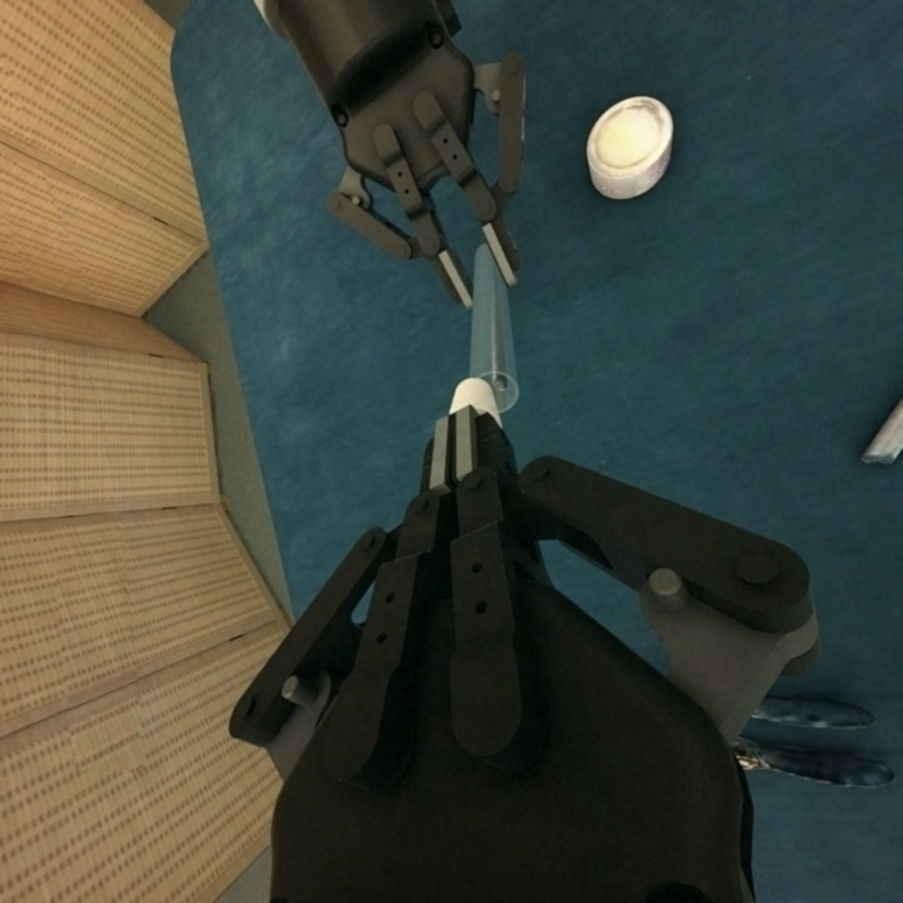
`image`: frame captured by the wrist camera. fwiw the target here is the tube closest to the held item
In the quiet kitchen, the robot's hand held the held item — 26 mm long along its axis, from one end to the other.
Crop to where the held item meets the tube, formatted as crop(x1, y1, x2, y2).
crop(370, 310, 520, 460)
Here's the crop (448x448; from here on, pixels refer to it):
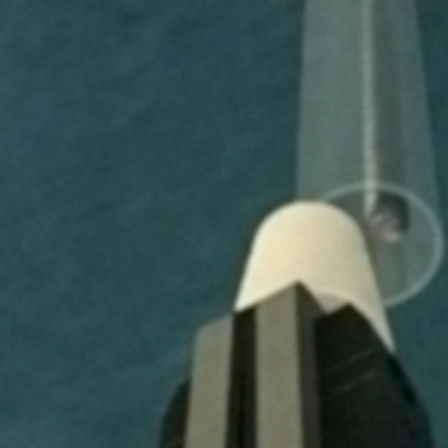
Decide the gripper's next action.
Shift the held item 8 mm right and 1 mm to the far side. Then guide it straight in.
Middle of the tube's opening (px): (368, 249)
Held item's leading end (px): (309, 247)
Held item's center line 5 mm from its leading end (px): (309, 267)
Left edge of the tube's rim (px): (302, 250)
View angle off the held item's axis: 32°
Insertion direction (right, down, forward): [0.06, -0.64, 0.77]
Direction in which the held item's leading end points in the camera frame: [0.04, -0.64, 0.76]
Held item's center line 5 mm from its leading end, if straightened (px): (308, 267)
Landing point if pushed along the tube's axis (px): (309, 241)
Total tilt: 1°
